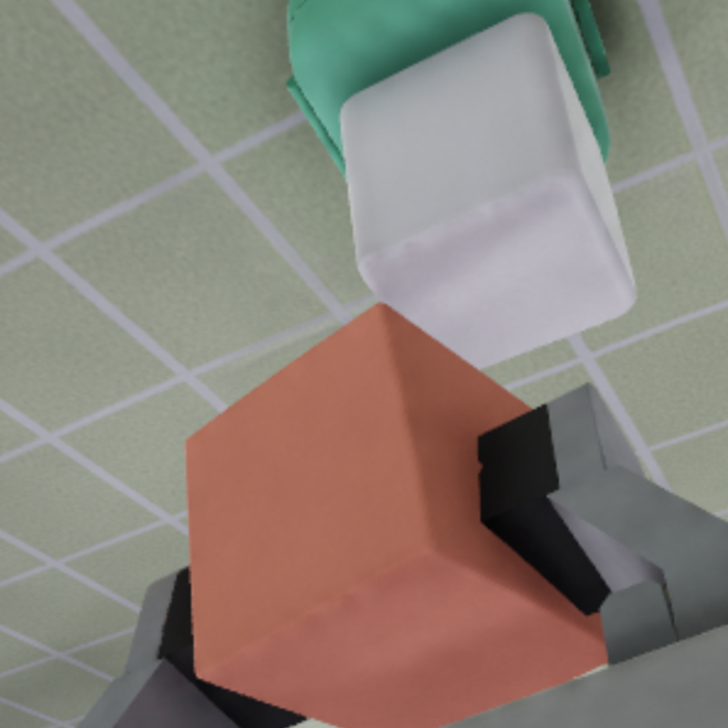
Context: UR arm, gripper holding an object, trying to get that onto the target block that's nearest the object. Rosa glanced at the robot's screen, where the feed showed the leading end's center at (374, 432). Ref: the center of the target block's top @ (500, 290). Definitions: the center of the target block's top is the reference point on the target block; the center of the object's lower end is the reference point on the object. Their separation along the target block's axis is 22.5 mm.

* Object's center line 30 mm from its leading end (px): (402, 638)
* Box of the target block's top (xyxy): [343, 165, 645, 389]
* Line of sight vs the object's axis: 51 degrees
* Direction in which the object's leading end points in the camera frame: [-0.10, -0.78, 0.62]
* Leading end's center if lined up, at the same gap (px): (528, 419)

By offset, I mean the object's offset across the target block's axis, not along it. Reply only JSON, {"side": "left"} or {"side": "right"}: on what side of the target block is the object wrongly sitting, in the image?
{"side": "left"}

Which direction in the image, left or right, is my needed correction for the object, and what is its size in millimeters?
Right, 20.0 mm

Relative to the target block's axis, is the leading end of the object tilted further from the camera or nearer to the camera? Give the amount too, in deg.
Further, 4 degrees

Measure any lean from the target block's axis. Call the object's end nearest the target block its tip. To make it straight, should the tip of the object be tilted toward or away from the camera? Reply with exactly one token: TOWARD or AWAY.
TOWARD

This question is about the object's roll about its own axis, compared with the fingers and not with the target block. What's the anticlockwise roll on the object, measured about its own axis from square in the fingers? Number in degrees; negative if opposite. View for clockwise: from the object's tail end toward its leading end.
+12

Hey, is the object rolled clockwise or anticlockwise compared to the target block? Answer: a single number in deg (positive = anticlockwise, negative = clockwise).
+16
